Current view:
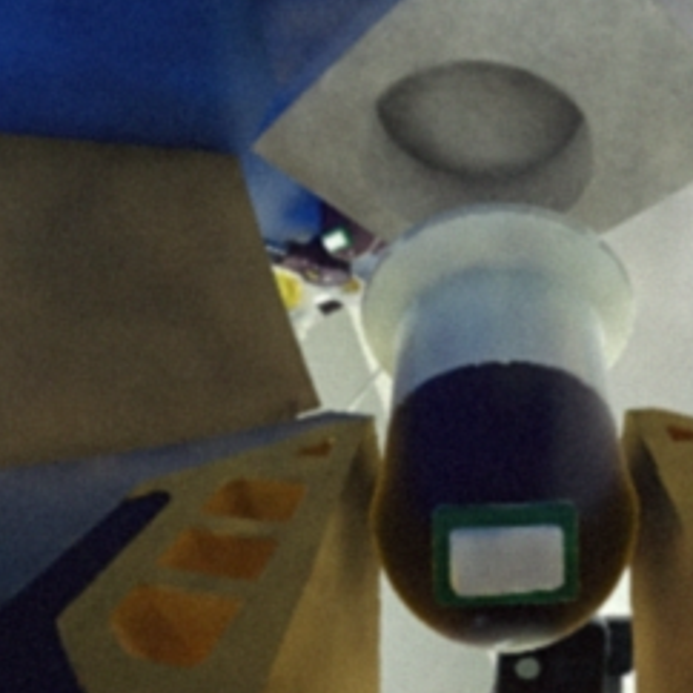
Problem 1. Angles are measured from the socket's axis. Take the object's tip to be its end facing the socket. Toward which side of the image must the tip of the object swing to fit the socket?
Right
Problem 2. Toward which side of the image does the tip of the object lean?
Left
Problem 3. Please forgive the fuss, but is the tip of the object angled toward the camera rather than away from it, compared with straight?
No
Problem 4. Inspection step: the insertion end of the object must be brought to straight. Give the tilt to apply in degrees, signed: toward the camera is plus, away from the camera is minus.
16°
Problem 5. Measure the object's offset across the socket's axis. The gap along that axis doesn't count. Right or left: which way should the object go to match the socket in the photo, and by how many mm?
Left, 5.9 mm
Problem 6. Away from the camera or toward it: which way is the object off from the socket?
away
